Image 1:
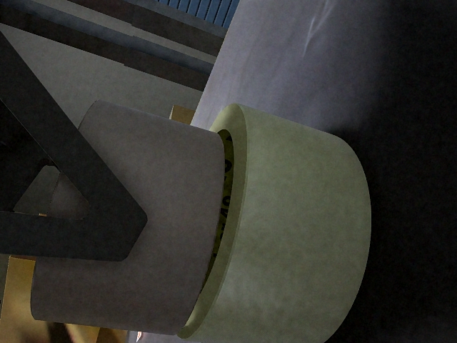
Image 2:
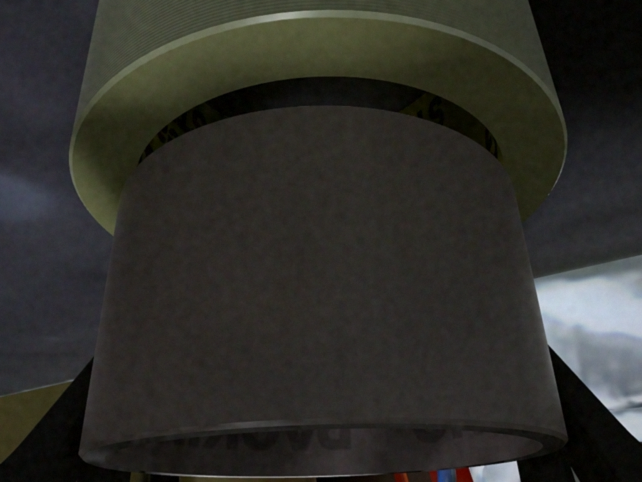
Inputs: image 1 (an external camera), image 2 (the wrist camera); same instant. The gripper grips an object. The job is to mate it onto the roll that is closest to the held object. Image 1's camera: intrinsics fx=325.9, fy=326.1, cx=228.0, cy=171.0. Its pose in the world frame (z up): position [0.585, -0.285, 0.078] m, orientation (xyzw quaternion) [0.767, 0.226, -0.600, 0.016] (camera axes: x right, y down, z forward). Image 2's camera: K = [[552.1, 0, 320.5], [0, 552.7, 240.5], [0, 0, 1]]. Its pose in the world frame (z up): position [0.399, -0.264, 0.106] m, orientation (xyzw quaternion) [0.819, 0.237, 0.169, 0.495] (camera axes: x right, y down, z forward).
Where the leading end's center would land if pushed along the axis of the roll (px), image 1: [197, 228]
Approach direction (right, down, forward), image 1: [0.93, 0.25, 0.28]
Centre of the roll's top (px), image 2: [320, 204]
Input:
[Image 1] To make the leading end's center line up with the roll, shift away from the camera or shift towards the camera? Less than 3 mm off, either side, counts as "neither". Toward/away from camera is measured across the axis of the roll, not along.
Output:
neither
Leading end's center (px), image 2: [318, 230]
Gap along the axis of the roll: 0.27 cm
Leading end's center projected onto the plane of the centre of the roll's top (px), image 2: [317, 219]
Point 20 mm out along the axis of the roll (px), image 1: [155, 203]
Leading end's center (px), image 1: [191, 227]
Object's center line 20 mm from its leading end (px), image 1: [145, 217]
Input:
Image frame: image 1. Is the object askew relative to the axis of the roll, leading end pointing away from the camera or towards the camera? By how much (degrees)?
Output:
1 deg towards
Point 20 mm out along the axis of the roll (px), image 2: [324, 290]
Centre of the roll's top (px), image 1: [200, 213]
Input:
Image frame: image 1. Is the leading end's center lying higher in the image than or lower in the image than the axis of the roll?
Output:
Lower
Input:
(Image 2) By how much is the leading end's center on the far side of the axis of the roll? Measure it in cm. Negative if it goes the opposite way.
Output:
0.67
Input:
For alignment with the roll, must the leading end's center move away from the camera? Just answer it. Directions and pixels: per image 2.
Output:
No
